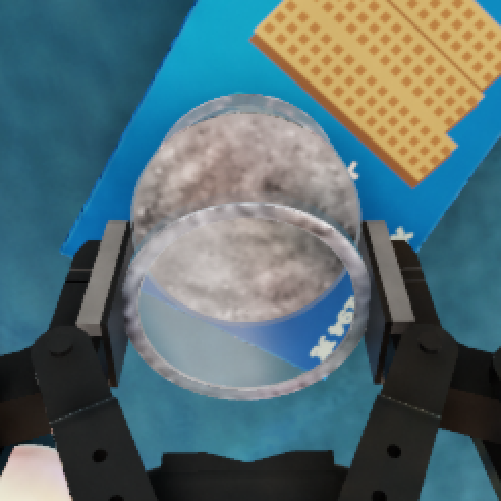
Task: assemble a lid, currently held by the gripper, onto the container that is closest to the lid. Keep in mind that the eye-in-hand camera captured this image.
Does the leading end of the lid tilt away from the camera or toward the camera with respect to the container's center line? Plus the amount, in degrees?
toward, 11°

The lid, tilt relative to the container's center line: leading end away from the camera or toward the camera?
toward

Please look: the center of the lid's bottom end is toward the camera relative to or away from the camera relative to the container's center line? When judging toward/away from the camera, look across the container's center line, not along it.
away

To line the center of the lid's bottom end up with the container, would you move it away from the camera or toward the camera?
toward
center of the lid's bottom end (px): [247, 295]
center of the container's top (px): [246, 223]
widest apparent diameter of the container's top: 231 px
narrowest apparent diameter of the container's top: 213 px
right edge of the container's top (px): [361, 223]
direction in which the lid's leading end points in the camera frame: [-0.06, -0.48, 0.88]
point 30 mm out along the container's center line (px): [246, 276]
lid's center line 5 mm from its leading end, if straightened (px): [247, 304]
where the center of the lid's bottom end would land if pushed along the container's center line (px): [247, 280]
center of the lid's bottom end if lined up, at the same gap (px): [246, 235]
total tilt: 11°
